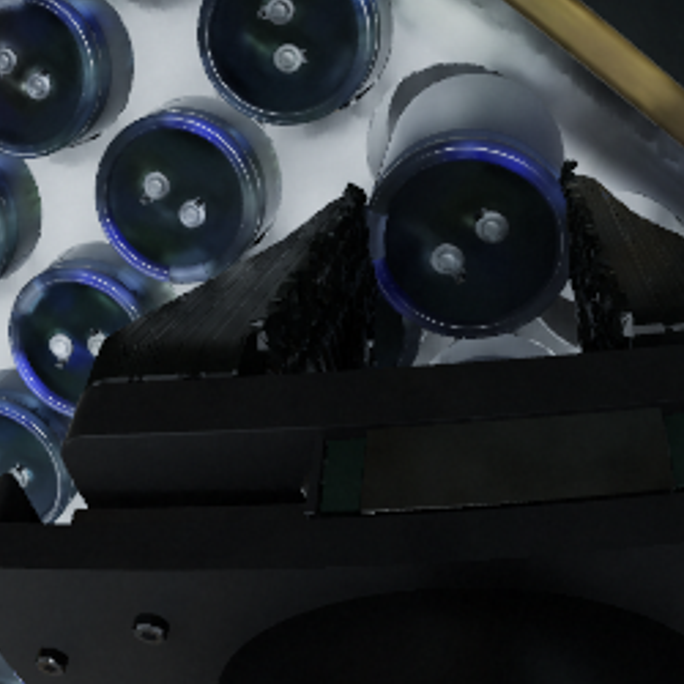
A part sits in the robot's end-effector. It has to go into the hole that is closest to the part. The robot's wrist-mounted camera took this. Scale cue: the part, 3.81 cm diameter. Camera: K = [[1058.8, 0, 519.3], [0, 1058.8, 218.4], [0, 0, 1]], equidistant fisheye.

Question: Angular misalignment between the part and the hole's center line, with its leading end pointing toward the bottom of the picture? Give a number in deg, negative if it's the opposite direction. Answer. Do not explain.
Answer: -7
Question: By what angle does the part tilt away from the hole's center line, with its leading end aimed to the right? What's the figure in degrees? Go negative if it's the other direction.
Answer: -1
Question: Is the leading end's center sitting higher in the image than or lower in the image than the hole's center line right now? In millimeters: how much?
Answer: Lower, 0.5 mm
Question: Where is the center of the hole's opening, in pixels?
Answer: [454, 150]
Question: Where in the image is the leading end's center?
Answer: [476, 156]
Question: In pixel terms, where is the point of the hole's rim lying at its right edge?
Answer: [543, 150]
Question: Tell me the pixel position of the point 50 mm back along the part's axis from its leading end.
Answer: [469, 246]
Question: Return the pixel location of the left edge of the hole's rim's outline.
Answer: [366, 151]
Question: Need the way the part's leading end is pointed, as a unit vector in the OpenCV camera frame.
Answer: [-0.01, -0.37, 0.93]
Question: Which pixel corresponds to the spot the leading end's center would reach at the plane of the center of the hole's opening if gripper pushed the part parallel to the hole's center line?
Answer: [477, 152]
